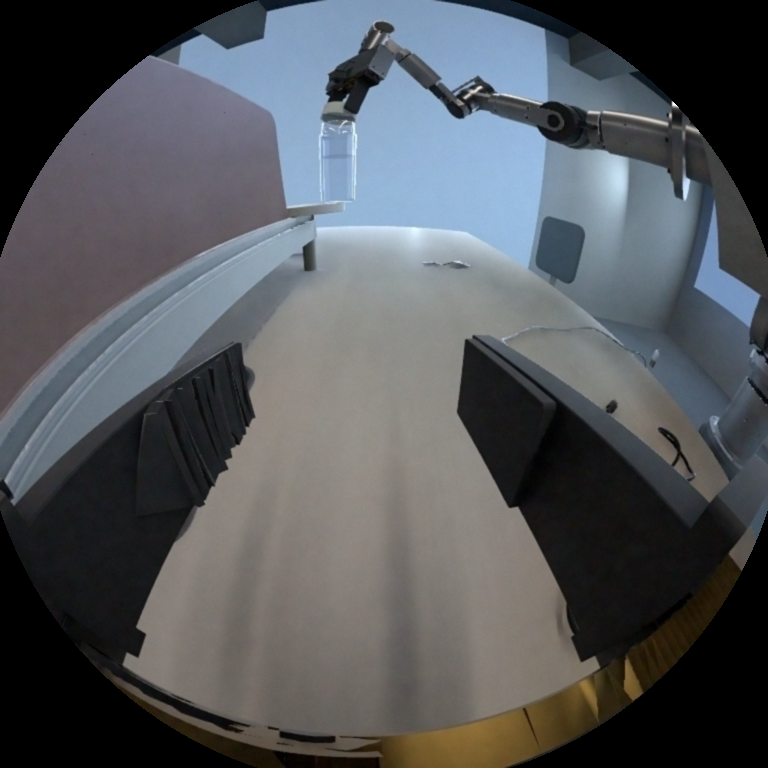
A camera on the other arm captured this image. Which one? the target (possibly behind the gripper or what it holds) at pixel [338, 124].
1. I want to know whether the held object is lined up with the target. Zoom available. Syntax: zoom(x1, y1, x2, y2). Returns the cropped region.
zoom(280, 60, 380, 160)
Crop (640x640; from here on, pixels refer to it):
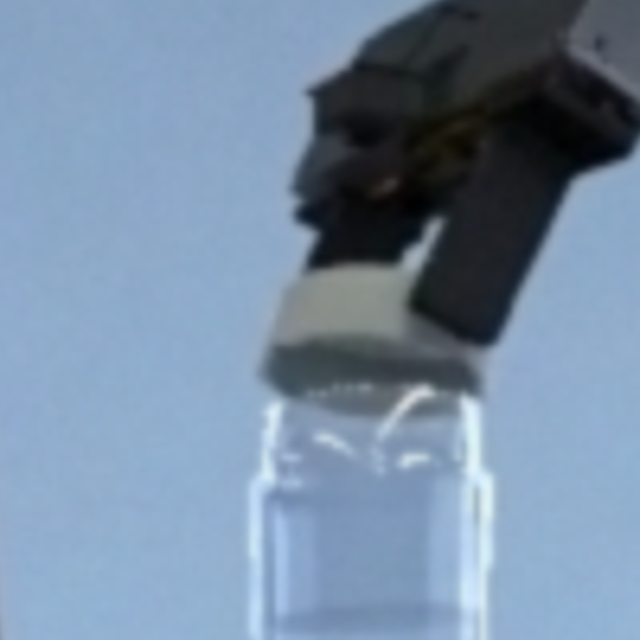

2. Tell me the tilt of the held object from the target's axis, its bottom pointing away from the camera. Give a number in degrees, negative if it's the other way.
-9.4

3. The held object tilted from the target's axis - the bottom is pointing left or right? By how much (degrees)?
10.2° left

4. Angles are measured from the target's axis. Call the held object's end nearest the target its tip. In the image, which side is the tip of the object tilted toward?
Left
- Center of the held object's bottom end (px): (372, 379)
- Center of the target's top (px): (373, 411)
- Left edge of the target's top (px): (263, 416)
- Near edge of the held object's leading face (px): (376, 335)
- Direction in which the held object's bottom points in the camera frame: [-0.17, 0.87, 0.46]
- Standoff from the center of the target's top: 11.5 mm
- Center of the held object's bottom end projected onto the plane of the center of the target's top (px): (371, 412)
